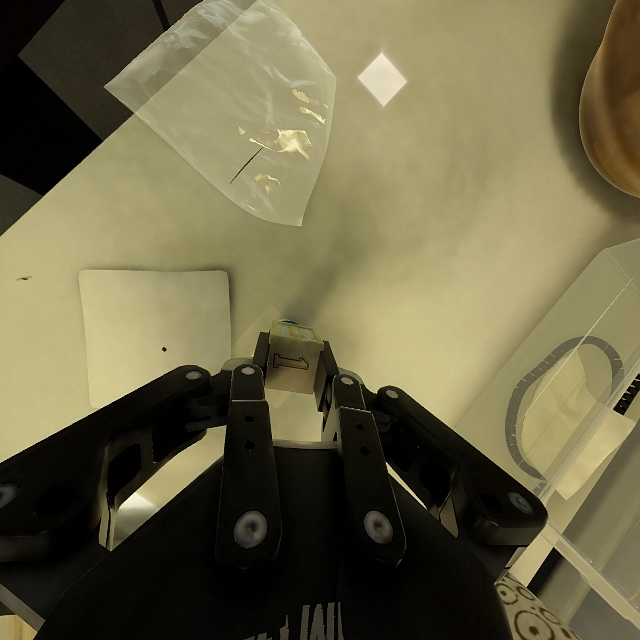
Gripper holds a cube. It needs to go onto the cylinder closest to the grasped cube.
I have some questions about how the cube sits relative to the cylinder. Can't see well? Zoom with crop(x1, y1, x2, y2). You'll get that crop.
crop(240, 300, 340, 400)
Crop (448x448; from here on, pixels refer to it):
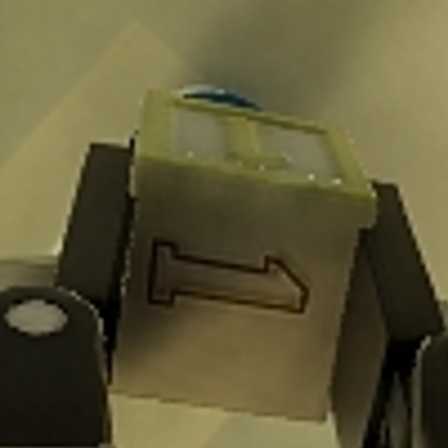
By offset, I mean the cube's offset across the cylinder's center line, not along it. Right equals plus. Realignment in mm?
-1.8 mm
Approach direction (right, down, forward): [-0.17, -0.02, 0.99]
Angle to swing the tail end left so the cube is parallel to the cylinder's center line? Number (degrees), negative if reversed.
-1
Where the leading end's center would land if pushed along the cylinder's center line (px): (219, 187)
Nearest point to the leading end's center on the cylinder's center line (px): (214, 194)
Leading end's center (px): (227, 207)
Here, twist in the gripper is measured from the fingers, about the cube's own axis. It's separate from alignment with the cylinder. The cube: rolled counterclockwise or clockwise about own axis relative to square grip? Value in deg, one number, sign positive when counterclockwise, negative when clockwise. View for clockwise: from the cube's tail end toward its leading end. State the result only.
-2
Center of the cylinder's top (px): (208, 176)
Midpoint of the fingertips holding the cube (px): (232, 231)
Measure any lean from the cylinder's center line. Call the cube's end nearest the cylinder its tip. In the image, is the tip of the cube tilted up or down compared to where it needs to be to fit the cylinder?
up
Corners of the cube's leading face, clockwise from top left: (145, 87), (347, 123), (304, 318), (107, 290)
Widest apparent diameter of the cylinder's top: 173 px
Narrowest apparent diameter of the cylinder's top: 167 px
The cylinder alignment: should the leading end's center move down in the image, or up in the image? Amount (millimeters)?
Up, 1.9 mm
